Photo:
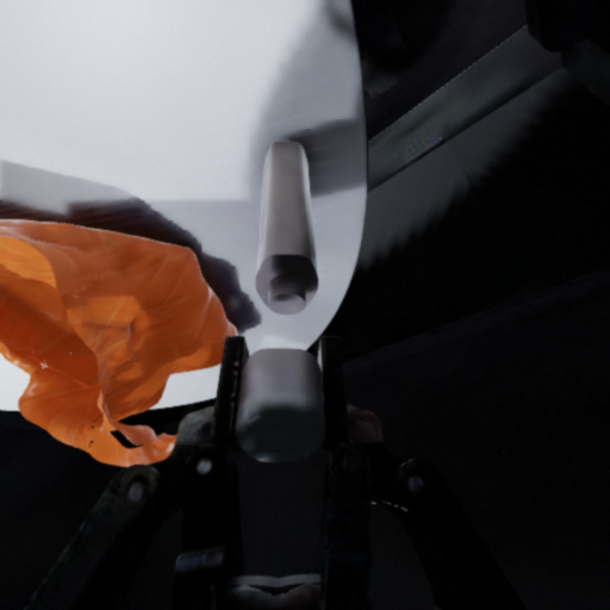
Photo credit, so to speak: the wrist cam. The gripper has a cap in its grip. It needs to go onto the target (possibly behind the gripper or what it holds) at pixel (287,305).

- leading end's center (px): [282, 383]
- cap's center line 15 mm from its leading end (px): [281, 422]
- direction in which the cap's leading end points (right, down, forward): [-0.02, -0.71, 0.70]
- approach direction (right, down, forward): [-0.03, -0.82, 0.57]
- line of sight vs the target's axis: 56°
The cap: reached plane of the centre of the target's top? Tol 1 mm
no
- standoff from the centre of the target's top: 42.3 mm
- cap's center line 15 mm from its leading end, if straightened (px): [281, 424]
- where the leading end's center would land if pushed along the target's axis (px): [283, 294]
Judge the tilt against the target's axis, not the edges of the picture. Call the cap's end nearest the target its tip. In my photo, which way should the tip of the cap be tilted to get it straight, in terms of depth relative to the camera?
Toward the camera
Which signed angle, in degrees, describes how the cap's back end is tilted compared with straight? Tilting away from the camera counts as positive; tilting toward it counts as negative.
-10°
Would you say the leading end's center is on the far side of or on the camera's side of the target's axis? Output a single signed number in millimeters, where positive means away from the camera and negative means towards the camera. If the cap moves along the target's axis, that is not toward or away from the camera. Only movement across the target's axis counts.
-8.7
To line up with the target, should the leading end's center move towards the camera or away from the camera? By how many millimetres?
8.7 mm away
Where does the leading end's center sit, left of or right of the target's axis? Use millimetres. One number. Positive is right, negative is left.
-1.8
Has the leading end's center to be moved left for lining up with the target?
no
